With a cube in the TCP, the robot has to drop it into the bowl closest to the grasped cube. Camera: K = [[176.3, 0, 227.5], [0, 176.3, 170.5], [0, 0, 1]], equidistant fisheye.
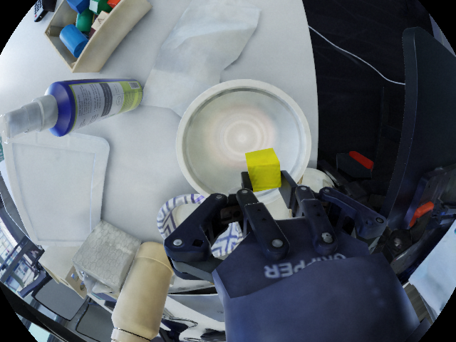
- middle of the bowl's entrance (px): [245, 151]
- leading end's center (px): [260, 162]
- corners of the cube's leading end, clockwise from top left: [244, 152], [272, 147], [275, 170], [249, 175]
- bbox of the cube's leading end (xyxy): [244, 147, 275, 175]
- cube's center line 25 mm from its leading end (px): [264, 175]
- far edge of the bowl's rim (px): [261, 200]
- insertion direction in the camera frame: [0.01, -0.44, 0.90]
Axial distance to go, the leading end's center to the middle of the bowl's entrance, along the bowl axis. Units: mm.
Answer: Unclear from this far: probably 6 to 26 mm. A closer look would help.
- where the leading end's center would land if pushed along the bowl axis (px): [259, 157]
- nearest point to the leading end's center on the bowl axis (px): [246, 155]
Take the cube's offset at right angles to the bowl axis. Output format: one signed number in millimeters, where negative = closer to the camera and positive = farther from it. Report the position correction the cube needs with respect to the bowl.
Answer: -11.9
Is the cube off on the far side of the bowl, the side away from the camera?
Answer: Yes
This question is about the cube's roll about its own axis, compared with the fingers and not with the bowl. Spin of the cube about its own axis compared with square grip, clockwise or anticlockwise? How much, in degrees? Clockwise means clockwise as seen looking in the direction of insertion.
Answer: anticlockwise, 11°
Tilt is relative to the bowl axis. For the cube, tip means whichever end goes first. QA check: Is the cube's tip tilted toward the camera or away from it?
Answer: The tip is tilted 7° toward the camera.
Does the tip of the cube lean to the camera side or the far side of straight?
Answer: It leans to the camera side, by 7°.
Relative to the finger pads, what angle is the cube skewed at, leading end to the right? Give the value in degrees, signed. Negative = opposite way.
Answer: 1
